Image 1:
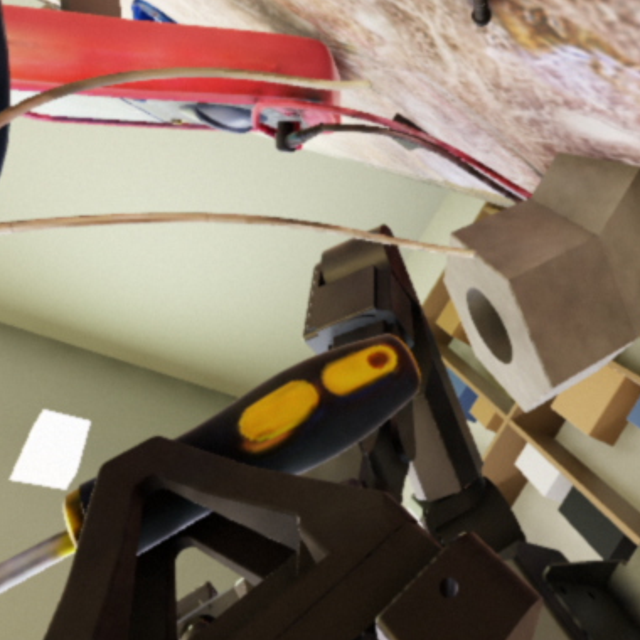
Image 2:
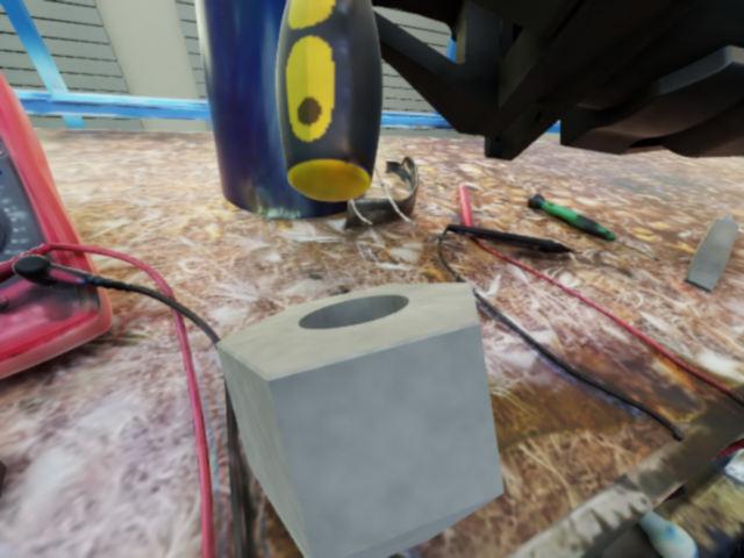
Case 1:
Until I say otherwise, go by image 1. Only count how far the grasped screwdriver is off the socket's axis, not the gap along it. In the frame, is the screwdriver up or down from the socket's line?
It's up from the line in the frame.
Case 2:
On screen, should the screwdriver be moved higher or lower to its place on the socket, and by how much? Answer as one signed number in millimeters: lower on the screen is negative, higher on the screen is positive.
-2.3 mm
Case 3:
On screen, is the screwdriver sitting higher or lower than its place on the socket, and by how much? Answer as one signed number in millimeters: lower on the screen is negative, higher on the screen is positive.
+2.3 mm
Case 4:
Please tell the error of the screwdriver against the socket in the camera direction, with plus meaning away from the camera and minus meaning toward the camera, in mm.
-2.8 mm
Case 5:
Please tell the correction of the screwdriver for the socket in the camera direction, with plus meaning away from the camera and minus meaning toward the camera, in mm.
+2.8 mm
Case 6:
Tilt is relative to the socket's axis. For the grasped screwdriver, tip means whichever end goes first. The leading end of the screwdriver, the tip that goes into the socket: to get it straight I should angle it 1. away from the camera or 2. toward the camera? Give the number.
2
